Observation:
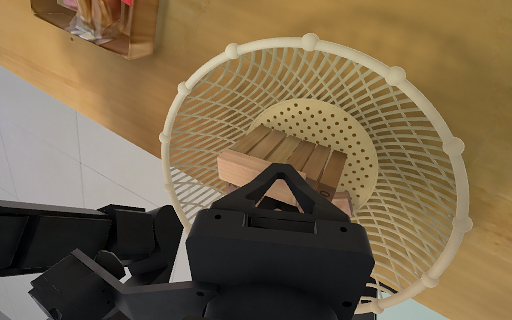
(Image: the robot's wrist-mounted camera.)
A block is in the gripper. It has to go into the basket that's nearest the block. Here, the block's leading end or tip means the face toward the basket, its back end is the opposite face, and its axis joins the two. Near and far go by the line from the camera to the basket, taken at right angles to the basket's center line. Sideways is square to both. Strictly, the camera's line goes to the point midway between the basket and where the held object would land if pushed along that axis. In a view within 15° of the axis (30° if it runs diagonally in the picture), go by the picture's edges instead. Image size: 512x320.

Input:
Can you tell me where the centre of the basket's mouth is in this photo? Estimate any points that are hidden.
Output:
(282, 202)

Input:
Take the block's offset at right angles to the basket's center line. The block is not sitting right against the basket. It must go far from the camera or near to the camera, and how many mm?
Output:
Far from the camera, by 19 mm.

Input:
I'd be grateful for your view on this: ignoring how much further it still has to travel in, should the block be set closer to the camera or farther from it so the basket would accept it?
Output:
farther

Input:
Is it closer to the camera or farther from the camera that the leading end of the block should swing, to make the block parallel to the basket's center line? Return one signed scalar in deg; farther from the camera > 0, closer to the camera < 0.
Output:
10

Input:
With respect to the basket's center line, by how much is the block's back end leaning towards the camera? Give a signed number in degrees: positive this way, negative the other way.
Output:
-10

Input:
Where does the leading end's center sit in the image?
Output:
(263, 171)

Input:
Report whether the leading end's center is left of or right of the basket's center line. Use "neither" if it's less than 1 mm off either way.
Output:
left

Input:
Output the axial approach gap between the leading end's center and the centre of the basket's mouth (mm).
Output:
6 mm

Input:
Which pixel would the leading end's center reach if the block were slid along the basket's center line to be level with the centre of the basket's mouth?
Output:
(266, 167)

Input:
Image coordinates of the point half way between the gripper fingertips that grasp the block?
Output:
(280, 178)

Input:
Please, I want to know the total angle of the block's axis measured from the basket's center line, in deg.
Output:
10 deg
